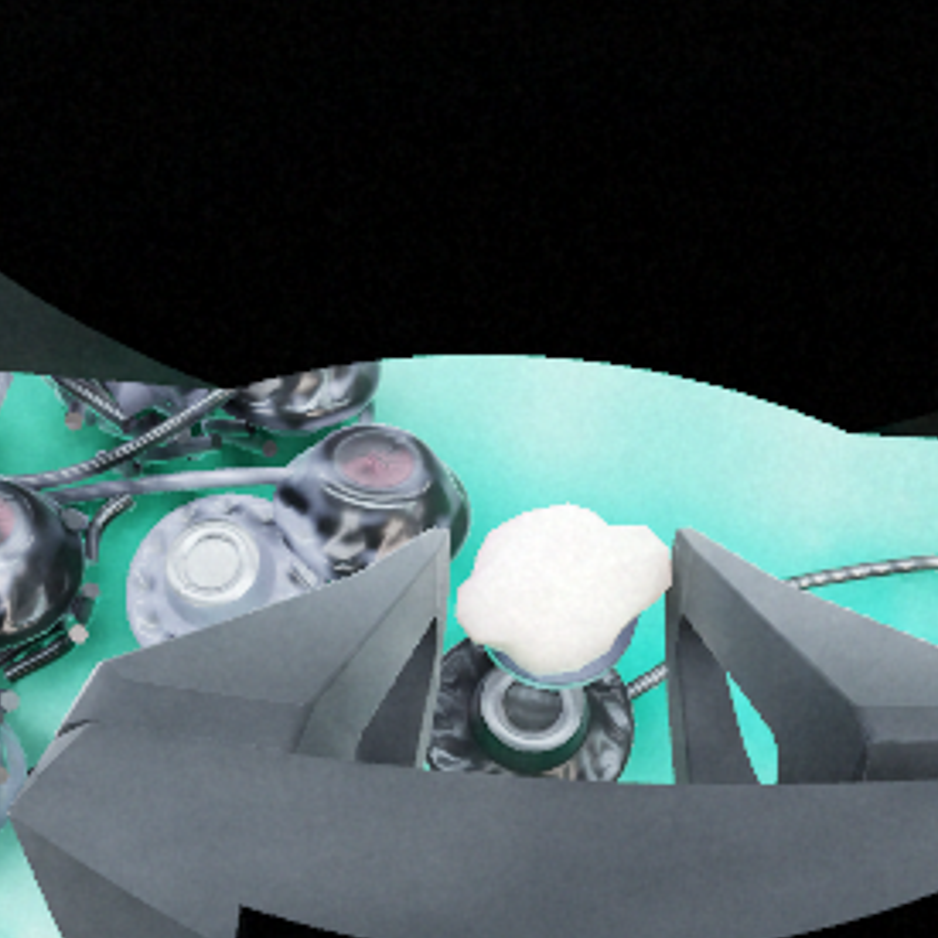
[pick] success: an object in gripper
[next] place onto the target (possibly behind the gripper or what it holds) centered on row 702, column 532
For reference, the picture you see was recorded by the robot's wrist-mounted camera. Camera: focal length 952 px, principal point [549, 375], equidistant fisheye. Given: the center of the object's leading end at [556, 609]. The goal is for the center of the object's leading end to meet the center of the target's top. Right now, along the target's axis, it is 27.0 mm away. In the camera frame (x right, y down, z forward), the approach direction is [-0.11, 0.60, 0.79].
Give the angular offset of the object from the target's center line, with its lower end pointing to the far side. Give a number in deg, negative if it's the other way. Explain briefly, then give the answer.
If it were straight, the object would be seen about 24° from end-on
It's seen about 10° from end-on
Its back end leans 24 - 10 = 14° to the near side, so its lower end points to the far side
Answer: +14

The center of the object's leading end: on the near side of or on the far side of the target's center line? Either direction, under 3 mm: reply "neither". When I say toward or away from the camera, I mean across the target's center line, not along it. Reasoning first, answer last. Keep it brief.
Lower end at [556, 609], target at [532, 702]
Gap along the axis ≈ 27.0 mm
Pushed straight on, it lands at [539, 668]
Its miss has a component of 34.7 px to the far side
Scale that way ≈ 5.27 px/mm
Offset = 34.7 / 5.27 = 6.6 mm
Answer: far side

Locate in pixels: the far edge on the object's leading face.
[578, 534]

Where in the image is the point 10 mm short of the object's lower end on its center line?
[558, 597]

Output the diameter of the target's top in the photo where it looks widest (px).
106 px

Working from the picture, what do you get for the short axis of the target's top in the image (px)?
98 px

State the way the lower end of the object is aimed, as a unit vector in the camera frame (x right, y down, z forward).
[-0.02, 0.41, 0.91]

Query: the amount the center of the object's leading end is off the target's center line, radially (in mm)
6.6 mm
